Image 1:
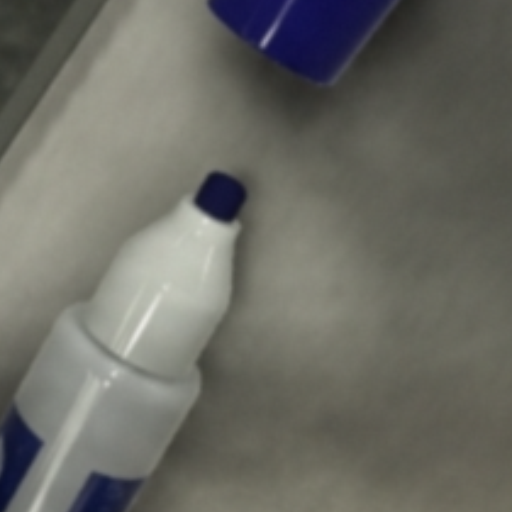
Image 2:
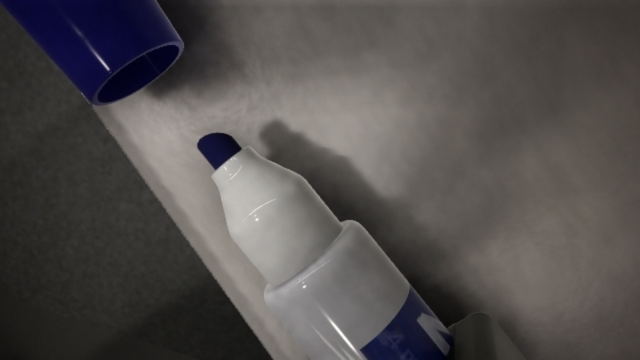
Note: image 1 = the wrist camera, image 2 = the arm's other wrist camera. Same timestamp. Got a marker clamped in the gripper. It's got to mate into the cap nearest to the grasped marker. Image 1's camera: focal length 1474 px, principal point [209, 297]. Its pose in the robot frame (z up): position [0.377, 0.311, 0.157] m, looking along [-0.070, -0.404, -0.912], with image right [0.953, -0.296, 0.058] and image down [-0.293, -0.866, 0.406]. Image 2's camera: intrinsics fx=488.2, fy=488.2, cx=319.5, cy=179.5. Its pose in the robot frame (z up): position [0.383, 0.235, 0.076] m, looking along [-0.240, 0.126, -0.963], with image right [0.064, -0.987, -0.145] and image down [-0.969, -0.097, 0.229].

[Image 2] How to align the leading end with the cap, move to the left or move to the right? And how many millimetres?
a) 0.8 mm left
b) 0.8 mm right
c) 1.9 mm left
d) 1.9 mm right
c
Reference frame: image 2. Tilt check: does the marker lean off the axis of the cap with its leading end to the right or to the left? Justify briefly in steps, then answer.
Leading end at [204, 136]
30 mm back along its center line: [341, 304]
If it were straight, that would be at [333, 306]
The difference has a component of 7.7 px to the right
At about 7.13 px/mm, that's 7.7 / 7.13 = 1.1 mm
Its rear end leans asin(1.1 / 30) = 2° that way, so its leading end points to the left
Final answer: left
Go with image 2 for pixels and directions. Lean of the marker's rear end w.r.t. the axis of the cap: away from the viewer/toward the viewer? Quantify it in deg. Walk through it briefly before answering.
Leading end at [204, 136]
30 mm back along its center line: [341, 304]
If it were straight, that would be at [333, 306]
The difference has a component of 3.4 px toward the viewer
At about 2.31 px/mm, that's 3.4 / 2.31 = 1.5 mm
Its rear end leans asin(1.5 / 30) = 3° that way, so its leading end points away from the viewer
Final answer: 3 degrees toward
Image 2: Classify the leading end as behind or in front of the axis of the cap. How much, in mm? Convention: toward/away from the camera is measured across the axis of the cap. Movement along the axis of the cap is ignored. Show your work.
Image 2: leading end at [204, 136], cap at [139, 74]
Image 1: leading end at [233, 174], cap at [269, 43]
Let g be the gap along the axis, d the offset away from image 2's camera, and s the offset to the right in image 2
s ≈ 1.9 mm
In image 2 it looks 11.2 mm out along the axis: 0.96 g + 0.27 d = 11.2
In image 1 it looks 4.4 mm across the axis (right is positive): -0.58 d + 0.81 s = 4.4
Solving: g = 13.1 mm, d = -4.9 mm
Final answer: 4.9 mm in front
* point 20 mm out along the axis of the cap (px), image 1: [166, 200]
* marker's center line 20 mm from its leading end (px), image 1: [142, 331]
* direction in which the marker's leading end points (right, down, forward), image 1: [0.49, -0.82, -0.30]
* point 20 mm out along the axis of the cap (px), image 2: [225, 186]
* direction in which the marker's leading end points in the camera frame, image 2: [-0.63, -0.78, -0.06]
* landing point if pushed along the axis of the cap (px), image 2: [145, 58]
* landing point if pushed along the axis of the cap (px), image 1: [303, 71]
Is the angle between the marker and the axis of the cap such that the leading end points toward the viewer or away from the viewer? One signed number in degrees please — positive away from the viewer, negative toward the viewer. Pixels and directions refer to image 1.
1
